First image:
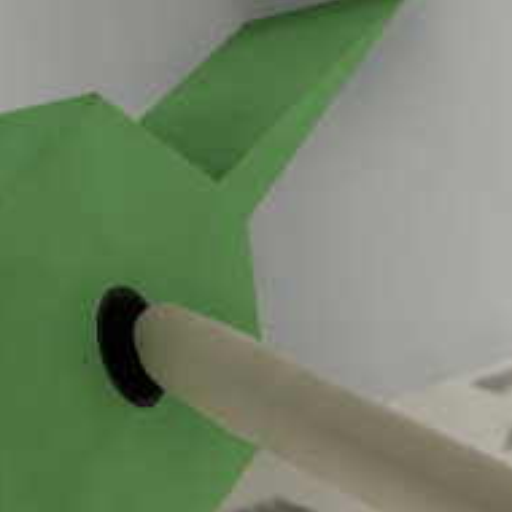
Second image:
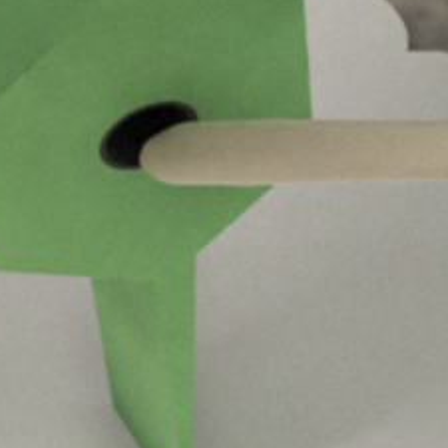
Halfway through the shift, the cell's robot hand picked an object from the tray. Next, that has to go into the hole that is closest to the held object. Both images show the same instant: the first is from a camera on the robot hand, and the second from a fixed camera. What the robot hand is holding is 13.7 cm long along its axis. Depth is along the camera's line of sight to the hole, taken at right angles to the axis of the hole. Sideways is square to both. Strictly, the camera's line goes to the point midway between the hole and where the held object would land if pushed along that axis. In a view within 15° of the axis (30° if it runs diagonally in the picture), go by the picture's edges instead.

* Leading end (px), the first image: (159, 341)
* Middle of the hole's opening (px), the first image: (133, 347)
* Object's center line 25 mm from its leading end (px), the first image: (228, 376)
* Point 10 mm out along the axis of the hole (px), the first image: (200, 341)
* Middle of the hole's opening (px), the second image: (149, 135)
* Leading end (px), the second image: (162, 153)
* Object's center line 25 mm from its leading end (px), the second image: (248, 152)
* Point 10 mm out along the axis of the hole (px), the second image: (178, 177)
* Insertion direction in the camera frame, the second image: [-0.40, -0.60, 0.69]
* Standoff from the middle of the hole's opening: 3.9 mm
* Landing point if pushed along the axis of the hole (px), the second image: (150, 137)
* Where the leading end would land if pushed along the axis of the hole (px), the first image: (134, 343)

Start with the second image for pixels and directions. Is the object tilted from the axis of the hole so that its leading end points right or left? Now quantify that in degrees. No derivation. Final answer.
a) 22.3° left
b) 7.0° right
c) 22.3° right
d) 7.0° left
a

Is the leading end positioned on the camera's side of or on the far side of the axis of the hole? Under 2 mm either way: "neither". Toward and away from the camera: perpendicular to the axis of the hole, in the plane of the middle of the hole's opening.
neither

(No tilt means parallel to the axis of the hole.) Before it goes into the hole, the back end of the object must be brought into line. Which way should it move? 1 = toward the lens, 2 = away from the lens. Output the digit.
2

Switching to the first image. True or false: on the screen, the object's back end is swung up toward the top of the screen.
False

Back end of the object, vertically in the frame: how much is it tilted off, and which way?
9.7°, down

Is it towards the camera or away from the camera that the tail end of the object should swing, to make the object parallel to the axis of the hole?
Away

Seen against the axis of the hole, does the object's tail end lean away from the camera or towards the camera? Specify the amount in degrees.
34.9° towards
